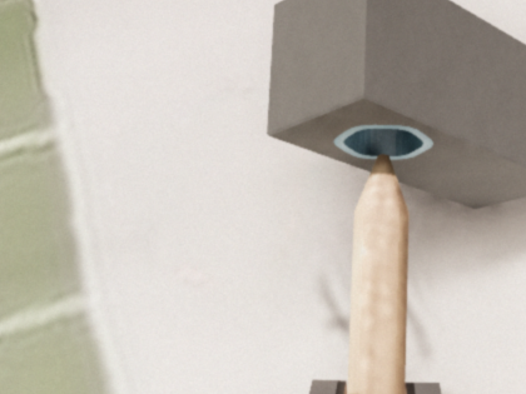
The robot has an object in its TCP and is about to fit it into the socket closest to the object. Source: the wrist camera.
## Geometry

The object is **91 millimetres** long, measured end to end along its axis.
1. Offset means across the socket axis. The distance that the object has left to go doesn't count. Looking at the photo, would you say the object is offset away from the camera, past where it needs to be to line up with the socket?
Yes
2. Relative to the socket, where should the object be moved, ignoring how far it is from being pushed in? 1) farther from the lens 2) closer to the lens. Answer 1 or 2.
2
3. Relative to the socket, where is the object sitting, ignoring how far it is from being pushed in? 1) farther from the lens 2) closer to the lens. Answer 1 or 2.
1
